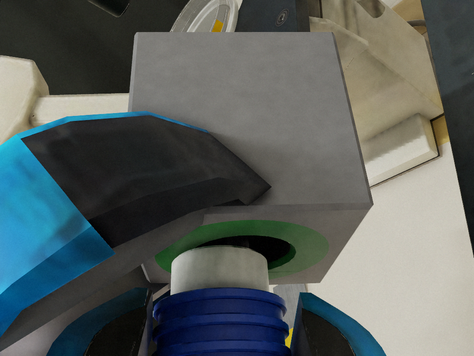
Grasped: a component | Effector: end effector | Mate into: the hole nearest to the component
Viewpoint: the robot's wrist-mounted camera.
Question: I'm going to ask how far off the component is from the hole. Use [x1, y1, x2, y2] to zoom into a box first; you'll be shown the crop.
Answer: [50, 86, 320, 356]
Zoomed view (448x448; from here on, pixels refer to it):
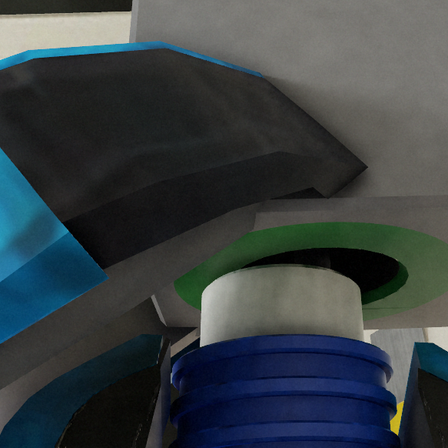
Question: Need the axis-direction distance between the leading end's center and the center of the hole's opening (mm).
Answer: 1.3
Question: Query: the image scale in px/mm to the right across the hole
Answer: 4.9
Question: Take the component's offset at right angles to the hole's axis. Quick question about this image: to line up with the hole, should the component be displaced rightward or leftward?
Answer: It should be displaced rightward.
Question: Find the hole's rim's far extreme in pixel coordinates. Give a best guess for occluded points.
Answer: x=317, y=309
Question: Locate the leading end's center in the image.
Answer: x=281, y=292
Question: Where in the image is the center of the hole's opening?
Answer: x=318, y=281
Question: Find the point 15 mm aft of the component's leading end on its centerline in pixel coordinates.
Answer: x=283, y=366
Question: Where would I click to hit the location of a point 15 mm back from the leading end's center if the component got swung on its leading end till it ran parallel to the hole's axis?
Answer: x=284, y=367
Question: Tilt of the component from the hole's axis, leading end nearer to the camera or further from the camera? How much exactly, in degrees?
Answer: 1° further
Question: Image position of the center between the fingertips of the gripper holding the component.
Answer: x=286, y=401
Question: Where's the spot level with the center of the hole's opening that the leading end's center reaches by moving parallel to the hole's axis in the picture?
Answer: x=281, y=286
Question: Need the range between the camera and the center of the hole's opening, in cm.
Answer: 15.3 cm
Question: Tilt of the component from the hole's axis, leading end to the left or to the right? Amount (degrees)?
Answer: 1° right
